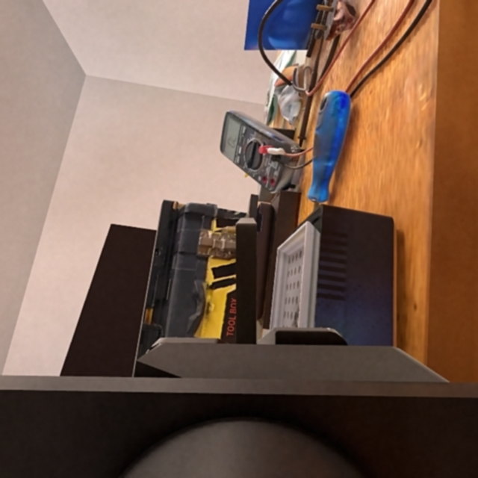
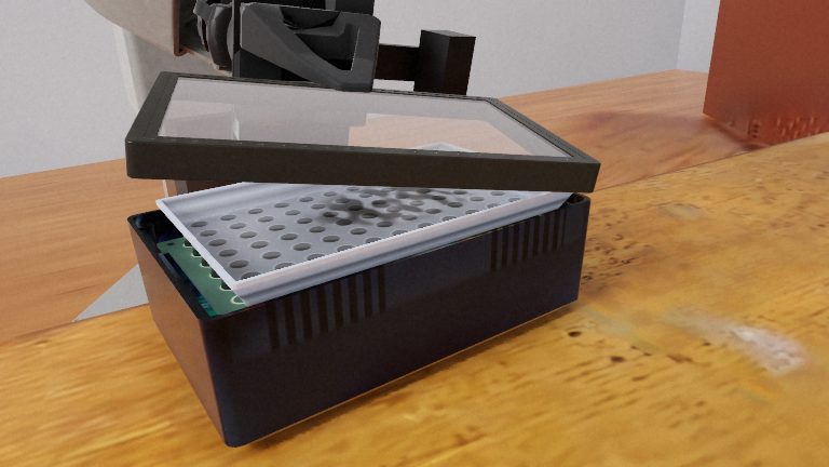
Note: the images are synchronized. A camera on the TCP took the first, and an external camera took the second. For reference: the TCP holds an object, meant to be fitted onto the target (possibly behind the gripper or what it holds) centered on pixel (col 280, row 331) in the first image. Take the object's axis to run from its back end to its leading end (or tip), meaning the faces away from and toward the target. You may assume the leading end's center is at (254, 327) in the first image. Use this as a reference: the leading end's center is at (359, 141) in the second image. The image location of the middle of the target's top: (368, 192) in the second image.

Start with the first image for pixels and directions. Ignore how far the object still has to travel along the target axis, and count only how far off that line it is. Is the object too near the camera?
Yes

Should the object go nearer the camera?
No

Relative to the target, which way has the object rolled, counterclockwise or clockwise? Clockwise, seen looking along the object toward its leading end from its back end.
Clockwise

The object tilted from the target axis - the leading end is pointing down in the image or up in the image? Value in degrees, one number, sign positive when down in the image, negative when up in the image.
-6.5

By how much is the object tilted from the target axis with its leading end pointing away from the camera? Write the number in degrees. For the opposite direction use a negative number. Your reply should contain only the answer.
-6.6
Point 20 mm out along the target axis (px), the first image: (250, 327)
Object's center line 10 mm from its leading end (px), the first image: (238, 327)
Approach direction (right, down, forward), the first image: [0.99, 0.14, 0.05]
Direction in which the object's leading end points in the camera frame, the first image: [1.00, 0.00, -0.03]
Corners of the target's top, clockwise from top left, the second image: (153, 200), (442, 141), (580, 184), (230, 286)
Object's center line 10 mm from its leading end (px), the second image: (362, 113)
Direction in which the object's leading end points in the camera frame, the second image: [-0.13, 0.90, 0.40]
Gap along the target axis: 18 mm
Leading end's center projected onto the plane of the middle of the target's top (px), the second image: (362, 189)
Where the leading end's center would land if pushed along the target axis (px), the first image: (282, 331)

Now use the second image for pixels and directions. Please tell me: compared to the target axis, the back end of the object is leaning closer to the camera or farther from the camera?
Closer

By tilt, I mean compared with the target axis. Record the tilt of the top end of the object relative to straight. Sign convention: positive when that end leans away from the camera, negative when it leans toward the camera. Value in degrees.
-2.1°
